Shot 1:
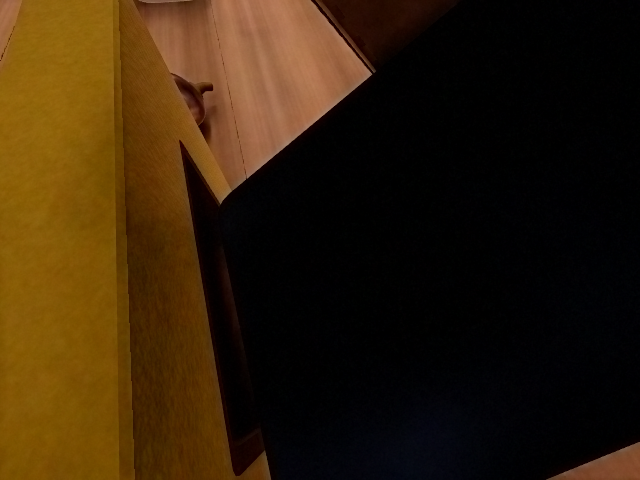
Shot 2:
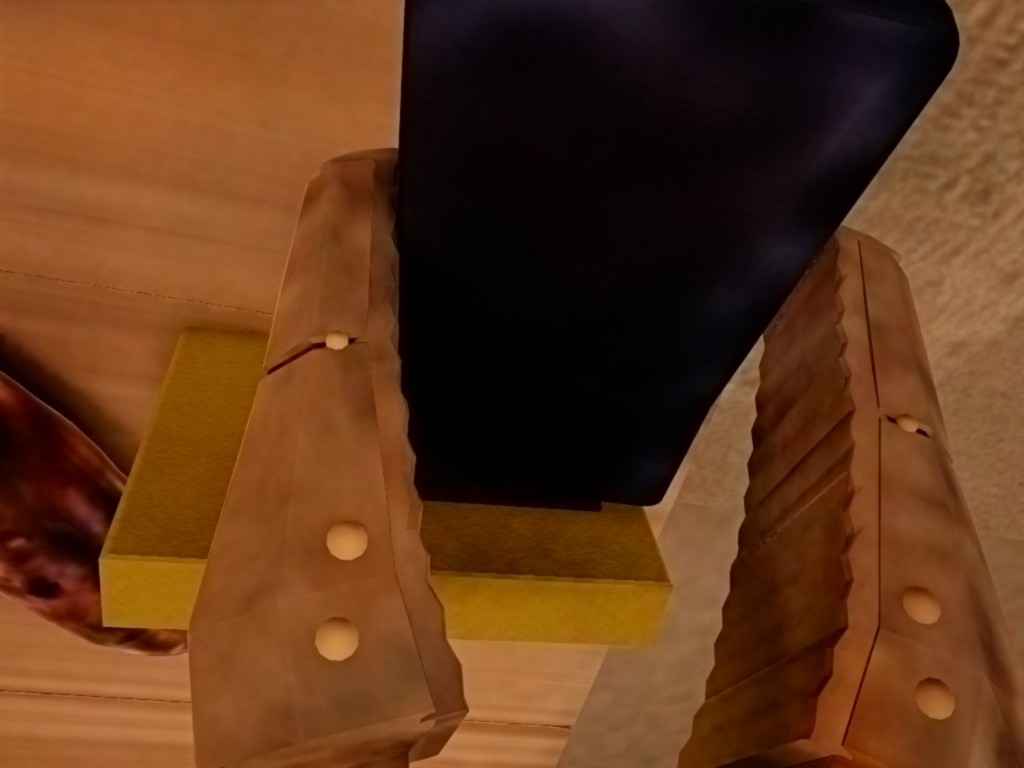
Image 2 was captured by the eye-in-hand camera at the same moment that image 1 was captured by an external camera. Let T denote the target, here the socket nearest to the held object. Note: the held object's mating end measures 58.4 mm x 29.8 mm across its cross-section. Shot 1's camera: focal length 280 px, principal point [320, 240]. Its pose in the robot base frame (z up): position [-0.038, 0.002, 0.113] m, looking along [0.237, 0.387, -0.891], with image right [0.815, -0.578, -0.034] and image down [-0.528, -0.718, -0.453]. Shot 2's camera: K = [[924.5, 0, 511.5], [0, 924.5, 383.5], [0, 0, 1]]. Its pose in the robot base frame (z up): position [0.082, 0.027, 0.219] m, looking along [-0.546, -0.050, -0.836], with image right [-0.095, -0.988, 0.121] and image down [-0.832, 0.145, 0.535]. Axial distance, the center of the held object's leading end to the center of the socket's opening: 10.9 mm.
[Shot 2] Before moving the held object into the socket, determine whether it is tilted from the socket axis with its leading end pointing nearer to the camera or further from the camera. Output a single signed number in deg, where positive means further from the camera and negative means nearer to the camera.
27
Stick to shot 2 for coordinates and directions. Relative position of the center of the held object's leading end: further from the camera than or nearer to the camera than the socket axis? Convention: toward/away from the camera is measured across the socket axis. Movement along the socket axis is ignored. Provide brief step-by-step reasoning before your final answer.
Shot 2: leading end at [530, 435], socket at [445, 450]
Shot 1: leading end at [287, 337], socket at [230, 288]
Let g be the gap along the axis, d the offset away from shot 2's camera, and s the offset to the right in shot 2
s ≈ 18.2 mm
In shot 2 it looks 6.5 mm out along the axis: 0.81 g + 0.58 d - 0.03 s = 6.5
In shot 1 it looks 13.1 mm across the axis (down is positive): 0.57 d + 0.82 s = 13.1
Solving: g = 11.0 mm, d = -3.2 mm
So: Nearer
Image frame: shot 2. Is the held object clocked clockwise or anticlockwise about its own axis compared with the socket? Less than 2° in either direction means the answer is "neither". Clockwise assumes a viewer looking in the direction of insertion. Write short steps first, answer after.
Across its leading end, its midline runs from [404, 419] to [652, 451]
Matched to the socket, that would run from [403, 432] to [651, 438]
So it's rolled about 7° clockwise
So: Clockwise
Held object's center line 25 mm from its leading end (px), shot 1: [394, 274]
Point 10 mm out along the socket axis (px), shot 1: [269, 275]
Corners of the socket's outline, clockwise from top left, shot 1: [183, 151], [228, 222], [275, 420], [233, 449]
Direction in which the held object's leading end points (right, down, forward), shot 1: [-0.80, 0.54, 0.25]
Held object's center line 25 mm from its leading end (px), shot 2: [549, 376]
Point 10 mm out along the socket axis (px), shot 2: [451, 415]
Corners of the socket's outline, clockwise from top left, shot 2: [312, 399], [562, 420], [587, 505], [303, 487]
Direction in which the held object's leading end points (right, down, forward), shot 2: [-0.14, 0.52, 0.84]
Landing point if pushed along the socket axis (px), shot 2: [520, 474]
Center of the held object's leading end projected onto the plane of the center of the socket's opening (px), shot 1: [235, 356]
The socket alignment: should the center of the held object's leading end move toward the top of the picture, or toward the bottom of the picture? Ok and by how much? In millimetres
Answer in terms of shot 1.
14.4 mm up
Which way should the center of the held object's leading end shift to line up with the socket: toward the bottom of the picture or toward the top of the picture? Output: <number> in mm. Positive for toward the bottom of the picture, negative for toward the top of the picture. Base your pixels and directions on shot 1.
-14.4
